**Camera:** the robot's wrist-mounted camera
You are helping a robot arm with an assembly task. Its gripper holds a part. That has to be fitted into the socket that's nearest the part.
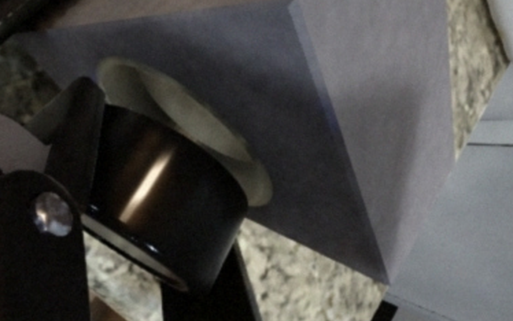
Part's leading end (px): (159, 166)
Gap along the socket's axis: 9.2 mm
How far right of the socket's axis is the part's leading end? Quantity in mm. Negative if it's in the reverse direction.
1.3
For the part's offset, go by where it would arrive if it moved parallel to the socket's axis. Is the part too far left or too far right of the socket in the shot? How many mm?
Right, 1.3 mm
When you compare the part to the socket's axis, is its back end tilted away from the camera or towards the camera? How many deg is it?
Towards, 6°
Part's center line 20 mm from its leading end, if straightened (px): (105, 232)
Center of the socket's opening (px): (175, 138)
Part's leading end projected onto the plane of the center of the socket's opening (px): (181, 138)
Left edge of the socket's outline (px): (101, 78)
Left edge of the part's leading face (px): (80, 116)
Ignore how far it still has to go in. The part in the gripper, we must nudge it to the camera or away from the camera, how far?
Away from the camera, 2.7 mm.
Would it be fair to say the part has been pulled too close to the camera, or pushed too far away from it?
pulled
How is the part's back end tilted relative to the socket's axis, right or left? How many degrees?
Right, 7°
